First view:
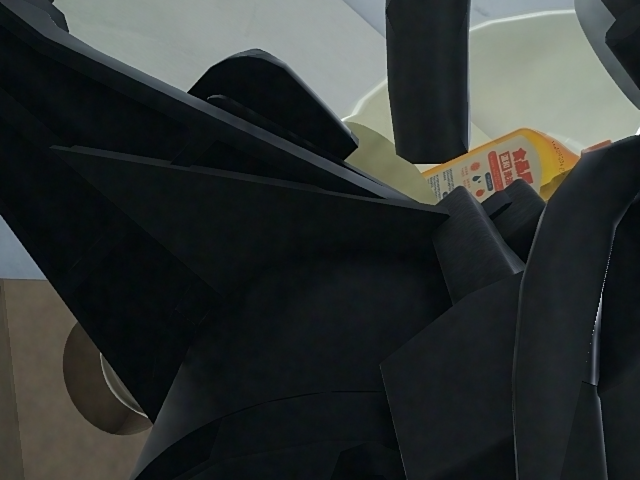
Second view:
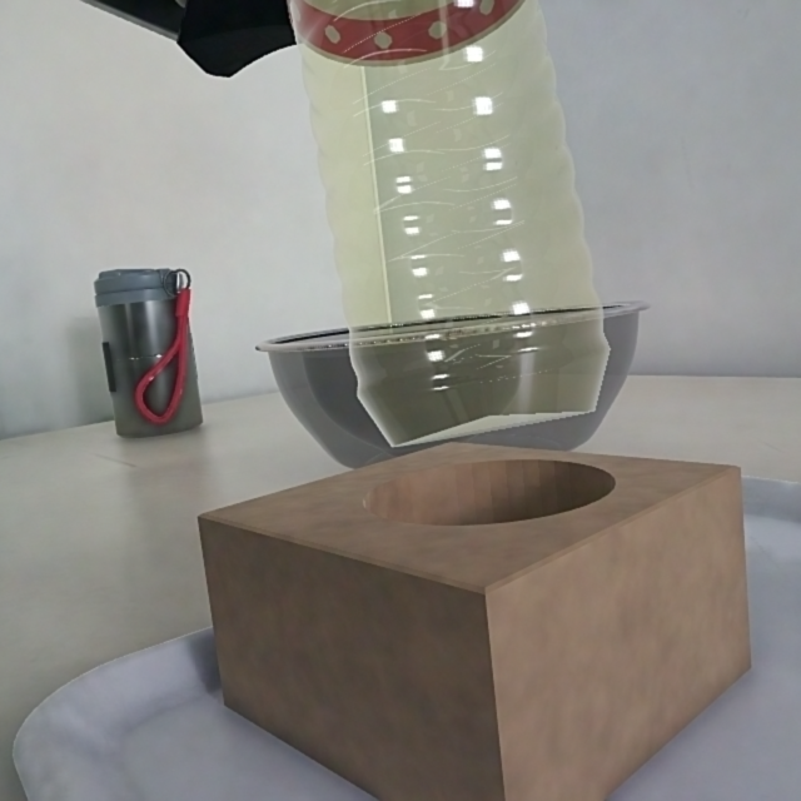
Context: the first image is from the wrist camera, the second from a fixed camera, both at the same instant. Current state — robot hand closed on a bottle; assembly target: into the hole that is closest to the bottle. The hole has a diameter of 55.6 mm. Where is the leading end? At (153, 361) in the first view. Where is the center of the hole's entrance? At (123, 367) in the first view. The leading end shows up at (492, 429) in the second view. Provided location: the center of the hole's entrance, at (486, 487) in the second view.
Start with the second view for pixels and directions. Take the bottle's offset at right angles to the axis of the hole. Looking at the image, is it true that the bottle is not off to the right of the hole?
No

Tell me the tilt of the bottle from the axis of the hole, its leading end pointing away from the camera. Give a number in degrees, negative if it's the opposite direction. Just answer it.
-11

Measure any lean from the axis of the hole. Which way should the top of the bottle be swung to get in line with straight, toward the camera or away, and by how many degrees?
Toward the camera, 11°

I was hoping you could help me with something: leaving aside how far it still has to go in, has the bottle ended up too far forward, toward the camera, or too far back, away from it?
forward

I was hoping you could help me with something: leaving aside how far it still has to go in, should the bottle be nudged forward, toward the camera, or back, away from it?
back

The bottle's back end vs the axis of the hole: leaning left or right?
left

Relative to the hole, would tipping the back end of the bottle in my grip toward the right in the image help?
Yes
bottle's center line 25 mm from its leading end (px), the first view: (182, 342)
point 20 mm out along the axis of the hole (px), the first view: (154, 355)
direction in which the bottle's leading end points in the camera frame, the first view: [-0.64, 0.43, 0.63]
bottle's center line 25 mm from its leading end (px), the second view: (471, 316)
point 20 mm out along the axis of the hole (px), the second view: (478, 399)
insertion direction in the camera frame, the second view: [0.11, 0.99, 0.12]
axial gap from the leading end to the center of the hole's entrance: 13.7 mm
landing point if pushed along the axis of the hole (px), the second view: (497, 491)
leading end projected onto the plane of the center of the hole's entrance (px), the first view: (132, 369)

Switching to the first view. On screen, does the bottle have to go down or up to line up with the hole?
Up
